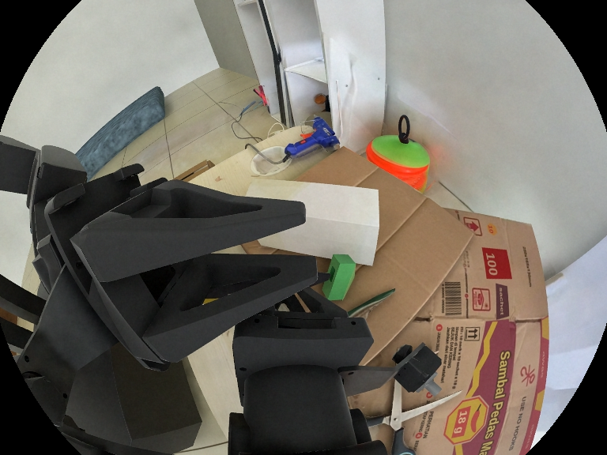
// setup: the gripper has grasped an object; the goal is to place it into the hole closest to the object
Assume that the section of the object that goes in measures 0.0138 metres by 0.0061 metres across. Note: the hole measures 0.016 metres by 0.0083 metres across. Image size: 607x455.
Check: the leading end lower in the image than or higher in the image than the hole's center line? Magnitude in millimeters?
lower, 3 mm
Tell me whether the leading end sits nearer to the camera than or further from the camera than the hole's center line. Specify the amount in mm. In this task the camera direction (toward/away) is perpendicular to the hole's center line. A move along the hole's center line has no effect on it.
nearer, 4 mm
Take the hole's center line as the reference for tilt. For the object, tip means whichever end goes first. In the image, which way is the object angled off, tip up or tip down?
Tip up
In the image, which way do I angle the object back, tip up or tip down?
Tip down
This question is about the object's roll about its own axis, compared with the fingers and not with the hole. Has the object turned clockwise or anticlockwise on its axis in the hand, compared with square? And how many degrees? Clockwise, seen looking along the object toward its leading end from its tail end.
Unclear from this view: probably between 29° clockwise and 5° anticlockwise. A closer look or another angle would help.
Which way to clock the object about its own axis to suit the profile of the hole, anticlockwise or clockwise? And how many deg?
Can't tell exactly from this view: probably between 14° clockwise and 21° anticlockwise. I'd look again from closer, or from another side.
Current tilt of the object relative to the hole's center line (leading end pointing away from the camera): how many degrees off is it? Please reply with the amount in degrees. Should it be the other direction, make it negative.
3
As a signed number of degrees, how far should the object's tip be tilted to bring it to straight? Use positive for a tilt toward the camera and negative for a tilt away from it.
+3°
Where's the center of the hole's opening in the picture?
[331, 274]
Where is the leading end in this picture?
[329, 276]
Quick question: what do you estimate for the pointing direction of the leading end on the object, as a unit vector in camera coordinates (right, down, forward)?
[0.91, -0.02, 0.40]
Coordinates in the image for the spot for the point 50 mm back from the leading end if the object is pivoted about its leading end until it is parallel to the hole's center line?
[280, 276]
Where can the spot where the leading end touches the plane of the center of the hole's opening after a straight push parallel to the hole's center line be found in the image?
[333, 276]
